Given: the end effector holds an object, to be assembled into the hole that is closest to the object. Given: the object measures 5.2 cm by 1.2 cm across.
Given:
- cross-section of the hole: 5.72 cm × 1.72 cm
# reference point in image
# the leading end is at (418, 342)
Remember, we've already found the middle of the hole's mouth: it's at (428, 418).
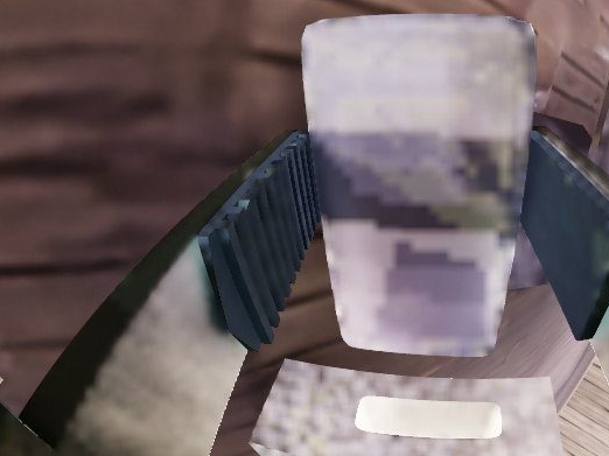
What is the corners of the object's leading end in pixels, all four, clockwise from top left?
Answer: (353, 323), (487, 333), (489, 359), (345, 348)
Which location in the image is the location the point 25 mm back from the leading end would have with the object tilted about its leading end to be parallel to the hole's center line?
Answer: (417, 291)
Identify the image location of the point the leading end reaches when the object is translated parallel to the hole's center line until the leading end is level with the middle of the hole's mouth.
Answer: (418, 391)
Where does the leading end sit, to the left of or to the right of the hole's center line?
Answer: Left
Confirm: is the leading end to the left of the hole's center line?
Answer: Yes
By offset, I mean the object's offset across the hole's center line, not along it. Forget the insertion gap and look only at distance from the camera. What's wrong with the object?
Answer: Too far from the camera.
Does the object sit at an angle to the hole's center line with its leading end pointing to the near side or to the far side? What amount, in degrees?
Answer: 1° to the near side
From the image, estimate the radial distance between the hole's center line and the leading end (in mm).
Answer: 14.0
